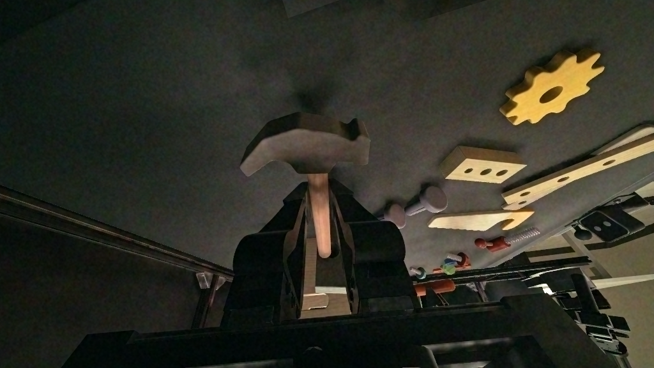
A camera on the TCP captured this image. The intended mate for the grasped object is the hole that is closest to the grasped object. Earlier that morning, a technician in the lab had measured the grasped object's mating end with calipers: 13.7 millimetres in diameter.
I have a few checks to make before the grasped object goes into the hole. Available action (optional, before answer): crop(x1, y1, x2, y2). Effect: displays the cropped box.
crop(270, 190, 370, 290)
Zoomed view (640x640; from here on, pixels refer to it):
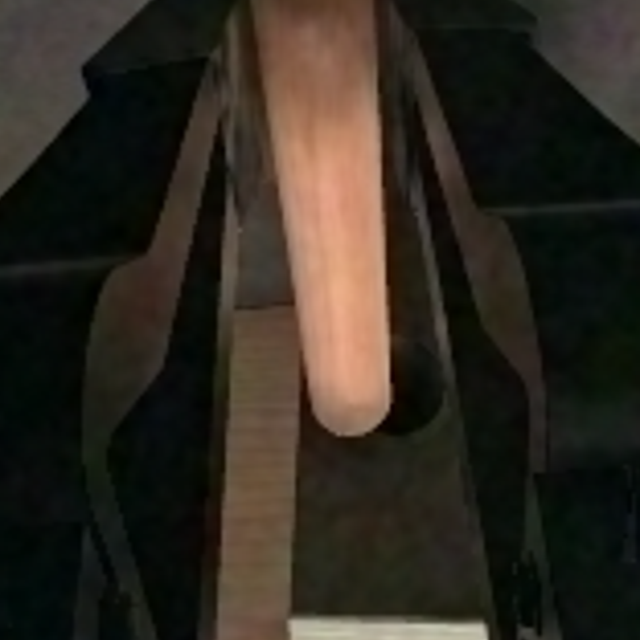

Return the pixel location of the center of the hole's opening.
(395, 384)

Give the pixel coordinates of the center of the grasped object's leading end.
(351, 400)

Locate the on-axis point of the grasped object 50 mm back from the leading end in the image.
(336, 247)

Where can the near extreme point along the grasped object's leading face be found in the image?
(345, 439)

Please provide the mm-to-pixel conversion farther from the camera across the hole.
5.7

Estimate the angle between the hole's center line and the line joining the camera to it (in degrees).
19°

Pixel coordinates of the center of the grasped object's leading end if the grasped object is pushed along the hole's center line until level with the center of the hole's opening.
(350, 406)

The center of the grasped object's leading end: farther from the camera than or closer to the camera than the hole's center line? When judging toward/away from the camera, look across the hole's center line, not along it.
Closer

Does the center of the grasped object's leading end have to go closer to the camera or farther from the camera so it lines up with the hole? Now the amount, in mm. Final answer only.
Farther, 4.8 mm

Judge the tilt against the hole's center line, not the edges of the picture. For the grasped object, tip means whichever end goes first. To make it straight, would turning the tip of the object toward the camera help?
No

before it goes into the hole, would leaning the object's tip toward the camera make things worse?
yes

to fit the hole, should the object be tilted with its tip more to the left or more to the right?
left

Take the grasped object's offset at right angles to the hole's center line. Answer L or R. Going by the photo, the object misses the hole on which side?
L

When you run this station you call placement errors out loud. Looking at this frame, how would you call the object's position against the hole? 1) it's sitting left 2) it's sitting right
1
